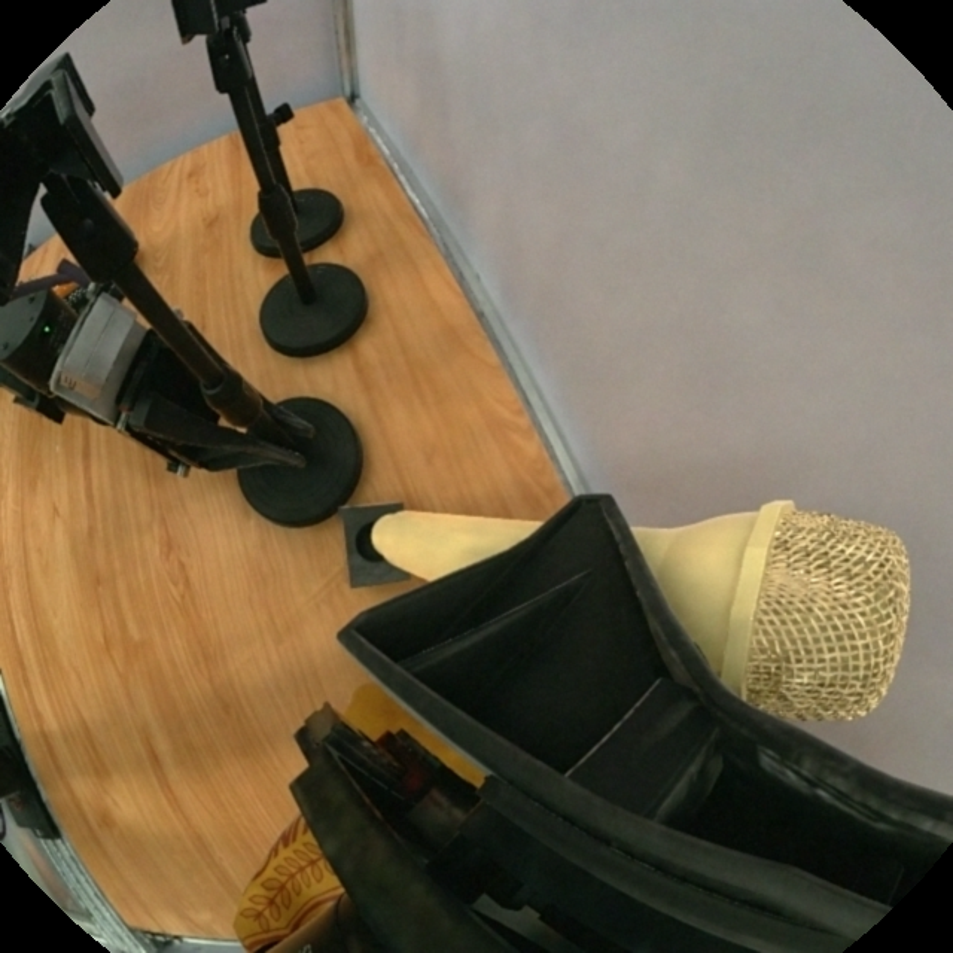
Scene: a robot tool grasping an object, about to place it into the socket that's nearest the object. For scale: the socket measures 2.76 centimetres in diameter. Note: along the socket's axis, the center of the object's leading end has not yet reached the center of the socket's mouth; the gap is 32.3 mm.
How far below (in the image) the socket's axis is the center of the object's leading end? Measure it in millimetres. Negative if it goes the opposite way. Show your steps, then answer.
Leading end at (390, 535), socket at (375, 542)
Gap along the axis ≈ 32.3 mm
Pushed straight in, it lands at (379, 530)
Its miss has a component of 11.9 px up in the image
Scale that way ≈ 1.49 px/mm
Offset = 11.9 / 1.49 = 8.0 mm
Answer: -8.0
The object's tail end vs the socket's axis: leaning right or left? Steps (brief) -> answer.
Leading end at (390, 535)
50 mm back along its center line: (431, 545)
If it were straight, that would be at (414, 546)
The difference has a component of 17.3 px right
At about 1.98 px/mm, that's 17.3 / 1.98 = 8.7 mm
Its tail end leans asin(8.7 / 50) = 10° that way, so its leading end points left
Answer: Right
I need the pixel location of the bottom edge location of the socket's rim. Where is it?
(376, 562)
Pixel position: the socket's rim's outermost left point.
(355, 542)
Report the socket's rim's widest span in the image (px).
41 px
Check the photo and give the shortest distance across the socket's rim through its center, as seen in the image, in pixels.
40 px
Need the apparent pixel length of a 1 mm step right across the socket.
1.5
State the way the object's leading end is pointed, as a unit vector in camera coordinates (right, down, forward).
[-0.57, 0.02, 0.82]
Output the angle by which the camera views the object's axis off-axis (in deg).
24 deg
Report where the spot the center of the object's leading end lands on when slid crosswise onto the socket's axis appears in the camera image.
(386, 548)
